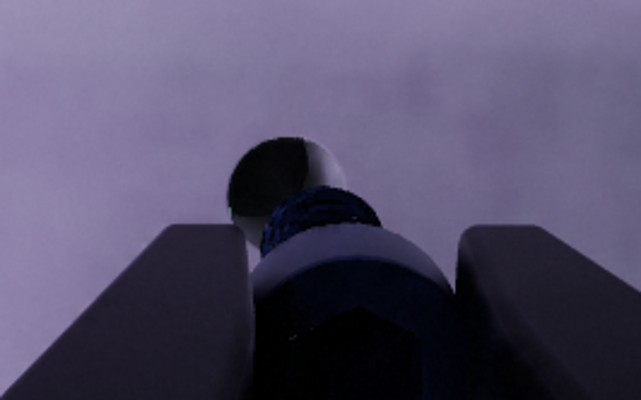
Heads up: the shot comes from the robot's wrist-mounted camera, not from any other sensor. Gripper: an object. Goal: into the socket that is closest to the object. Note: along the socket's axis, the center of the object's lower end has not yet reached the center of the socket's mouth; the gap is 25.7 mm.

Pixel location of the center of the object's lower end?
[322, 246]
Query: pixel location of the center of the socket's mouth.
[286, 195]
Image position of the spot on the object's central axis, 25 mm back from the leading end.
[352, 361]
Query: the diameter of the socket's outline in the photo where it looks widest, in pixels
117 px
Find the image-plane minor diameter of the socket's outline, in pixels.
112 px
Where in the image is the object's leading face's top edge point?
[323, 184]
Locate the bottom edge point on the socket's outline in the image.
[286, 253]
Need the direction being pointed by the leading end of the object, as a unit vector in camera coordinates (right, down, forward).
[0.00, -0.11, 0.99]
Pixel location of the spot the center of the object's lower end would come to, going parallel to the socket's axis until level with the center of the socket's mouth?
[253, 175]
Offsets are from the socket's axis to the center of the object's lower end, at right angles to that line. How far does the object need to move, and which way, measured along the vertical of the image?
1.6 mm toward the bottom
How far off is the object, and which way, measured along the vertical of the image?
1.6 mm toward the top
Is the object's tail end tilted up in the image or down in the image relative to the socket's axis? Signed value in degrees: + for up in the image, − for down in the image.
-1.5
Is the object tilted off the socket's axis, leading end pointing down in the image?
No
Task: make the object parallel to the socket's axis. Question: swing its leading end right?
No
